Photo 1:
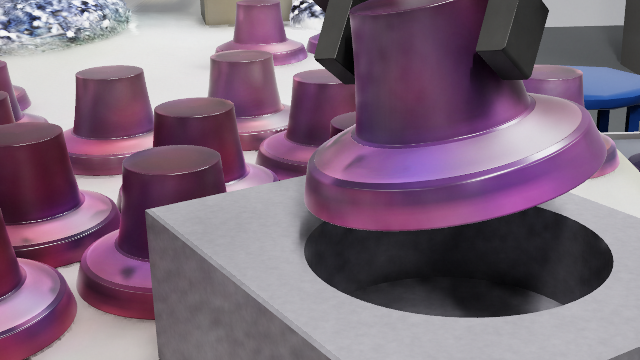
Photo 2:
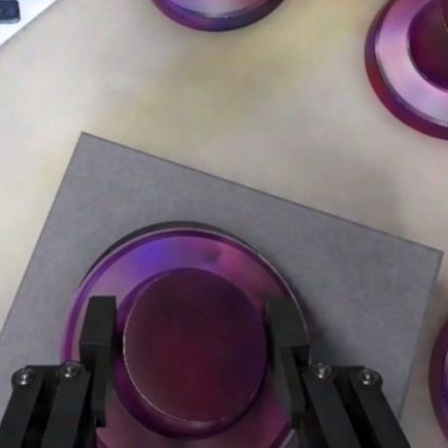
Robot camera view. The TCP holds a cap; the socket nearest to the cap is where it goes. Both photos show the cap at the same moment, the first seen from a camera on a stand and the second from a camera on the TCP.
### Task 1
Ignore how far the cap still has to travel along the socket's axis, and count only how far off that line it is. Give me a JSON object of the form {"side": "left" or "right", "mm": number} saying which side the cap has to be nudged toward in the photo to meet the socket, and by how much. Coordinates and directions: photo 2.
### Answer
{"side": "left", "mm": 4.1}

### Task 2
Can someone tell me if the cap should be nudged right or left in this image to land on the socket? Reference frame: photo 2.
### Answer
It should be nudged left.

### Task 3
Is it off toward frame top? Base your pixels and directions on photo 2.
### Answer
No

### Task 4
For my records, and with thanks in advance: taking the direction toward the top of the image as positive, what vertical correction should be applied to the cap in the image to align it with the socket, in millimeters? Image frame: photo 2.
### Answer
+3.8 mm

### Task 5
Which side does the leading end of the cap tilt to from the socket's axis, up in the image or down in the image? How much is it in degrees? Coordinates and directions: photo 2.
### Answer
down, 6°

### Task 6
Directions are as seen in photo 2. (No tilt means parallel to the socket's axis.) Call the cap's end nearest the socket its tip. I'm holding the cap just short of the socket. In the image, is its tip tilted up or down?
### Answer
Down

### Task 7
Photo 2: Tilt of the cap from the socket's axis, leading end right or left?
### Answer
left

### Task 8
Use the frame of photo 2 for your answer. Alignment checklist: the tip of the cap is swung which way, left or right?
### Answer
left
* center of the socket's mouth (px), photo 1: [455, 246]
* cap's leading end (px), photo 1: [450, 169]
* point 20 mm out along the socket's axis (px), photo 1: [457, 175]
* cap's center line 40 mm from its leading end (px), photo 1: [424, 20]
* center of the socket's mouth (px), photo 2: [179, 337]
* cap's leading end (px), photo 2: [185, 352]
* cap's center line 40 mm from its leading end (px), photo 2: [193, 344]
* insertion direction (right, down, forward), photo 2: [0.14, 0.28, 0.95]
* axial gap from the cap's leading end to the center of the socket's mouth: 19.8 mm
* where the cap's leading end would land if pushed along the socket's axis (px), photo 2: [191, 348]
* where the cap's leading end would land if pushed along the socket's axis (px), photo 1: [448, 238]
